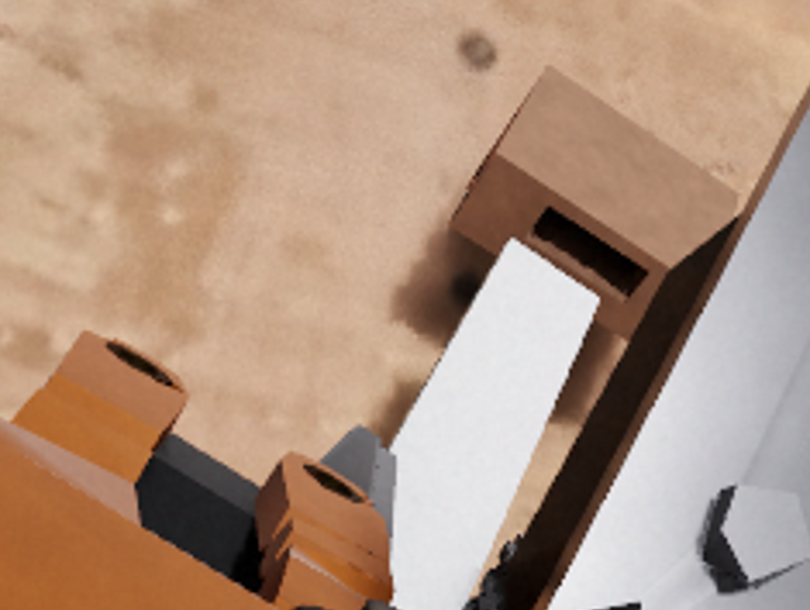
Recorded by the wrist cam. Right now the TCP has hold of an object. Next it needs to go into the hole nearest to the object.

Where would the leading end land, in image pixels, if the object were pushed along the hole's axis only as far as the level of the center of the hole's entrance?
(566, 238)

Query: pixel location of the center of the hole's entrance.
(587, 255)

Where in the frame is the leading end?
(548, 277)

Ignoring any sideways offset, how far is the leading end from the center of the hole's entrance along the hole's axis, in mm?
15.5 mm

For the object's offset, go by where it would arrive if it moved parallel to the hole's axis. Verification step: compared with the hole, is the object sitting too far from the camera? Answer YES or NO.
NO

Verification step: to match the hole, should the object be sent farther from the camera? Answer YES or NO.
YES

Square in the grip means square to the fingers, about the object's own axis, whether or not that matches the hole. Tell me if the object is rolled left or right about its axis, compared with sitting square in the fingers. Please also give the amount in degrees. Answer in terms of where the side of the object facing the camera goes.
0°

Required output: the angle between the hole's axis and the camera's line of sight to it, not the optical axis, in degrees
33°

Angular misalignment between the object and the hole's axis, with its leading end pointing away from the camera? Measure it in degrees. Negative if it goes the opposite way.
-3

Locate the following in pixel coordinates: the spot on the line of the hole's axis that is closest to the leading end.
(570, 295)

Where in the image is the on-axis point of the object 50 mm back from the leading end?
(463, 444)
